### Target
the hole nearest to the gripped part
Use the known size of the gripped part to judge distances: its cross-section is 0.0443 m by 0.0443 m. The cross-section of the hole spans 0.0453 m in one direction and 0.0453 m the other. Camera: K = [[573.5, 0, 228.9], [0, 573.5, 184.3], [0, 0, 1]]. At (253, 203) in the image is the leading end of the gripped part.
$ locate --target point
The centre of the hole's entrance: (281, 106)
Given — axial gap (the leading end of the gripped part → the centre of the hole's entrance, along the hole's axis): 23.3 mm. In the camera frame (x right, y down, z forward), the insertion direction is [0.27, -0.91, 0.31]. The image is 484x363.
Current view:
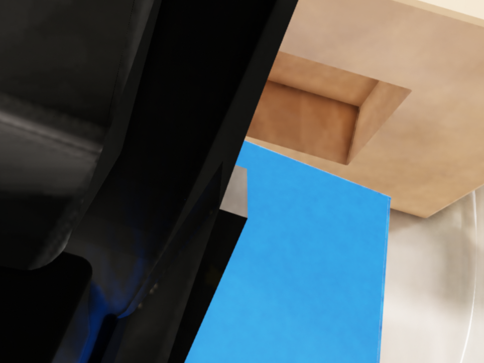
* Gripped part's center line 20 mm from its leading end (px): (236, 284)
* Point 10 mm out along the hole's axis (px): (271, 144)
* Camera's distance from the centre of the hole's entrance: 13.6 cm
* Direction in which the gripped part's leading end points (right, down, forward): [0.20, -0.84, 0.50]
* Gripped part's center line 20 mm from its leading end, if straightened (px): (229, 288)
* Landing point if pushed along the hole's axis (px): (277, 114)
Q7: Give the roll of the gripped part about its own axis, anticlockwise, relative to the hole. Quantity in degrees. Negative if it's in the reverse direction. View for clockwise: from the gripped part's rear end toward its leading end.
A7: -12
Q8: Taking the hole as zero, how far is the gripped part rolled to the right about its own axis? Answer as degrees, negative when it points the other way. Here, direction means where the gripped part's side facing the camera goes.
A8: 12
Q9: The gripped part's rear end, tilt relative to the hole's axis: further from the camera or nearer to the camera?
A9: Nearer
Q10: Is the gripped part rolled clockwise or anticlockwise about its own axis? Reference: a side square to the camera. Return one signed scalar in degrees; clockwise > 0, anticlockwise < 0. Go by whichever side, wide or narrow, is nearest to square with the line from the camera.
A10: 17
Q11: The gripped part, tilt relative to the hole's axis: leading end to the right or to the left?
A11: Left
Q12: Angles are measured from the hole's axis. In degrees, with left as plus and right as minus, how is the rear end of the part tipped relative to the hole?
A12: -3°
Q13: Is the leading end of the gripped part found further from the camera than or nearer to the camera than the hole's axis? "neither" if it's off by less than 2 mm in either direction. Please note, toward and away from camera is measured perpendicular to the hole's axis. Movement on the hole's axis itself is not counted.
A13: Further
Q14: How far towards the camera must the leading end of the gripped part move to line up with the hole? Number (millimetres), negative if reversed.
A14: 4.5
